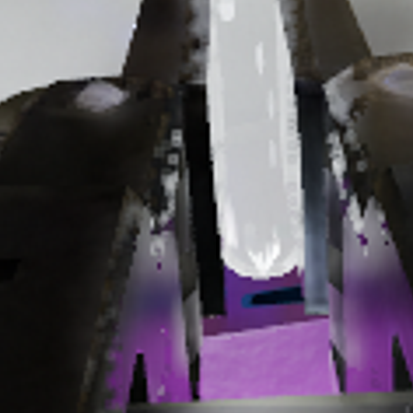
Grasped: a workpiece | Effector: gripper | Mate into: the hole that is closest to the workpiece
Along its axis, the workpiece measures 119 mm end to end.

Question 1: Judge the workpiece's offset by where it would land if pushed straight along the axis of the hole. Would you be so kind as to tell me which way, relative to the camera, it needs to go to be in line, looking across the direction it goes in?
Away from the camera
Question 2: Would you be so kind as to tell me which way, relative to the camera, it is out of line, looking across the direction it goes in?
Toward the camera
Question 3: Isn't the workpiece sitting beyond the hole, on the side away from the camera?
No
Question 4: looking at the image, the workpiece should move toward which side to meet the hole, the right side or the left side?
the right side
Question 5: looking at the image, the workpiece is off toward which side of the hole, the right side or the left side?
the left side
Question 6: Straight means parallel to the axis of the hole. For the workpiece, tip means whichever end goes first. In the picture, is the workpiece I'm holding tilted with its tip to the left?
Yes
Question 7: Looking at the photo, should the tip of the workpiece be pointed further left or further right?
It should be pointed further right.
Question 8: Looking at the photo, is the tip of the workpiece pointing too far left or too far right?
It's pointing too far left.
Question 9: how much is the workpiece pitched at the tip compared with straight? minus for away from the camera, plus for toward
-15°
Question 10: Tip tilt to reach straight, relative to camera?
15° toward the camera.
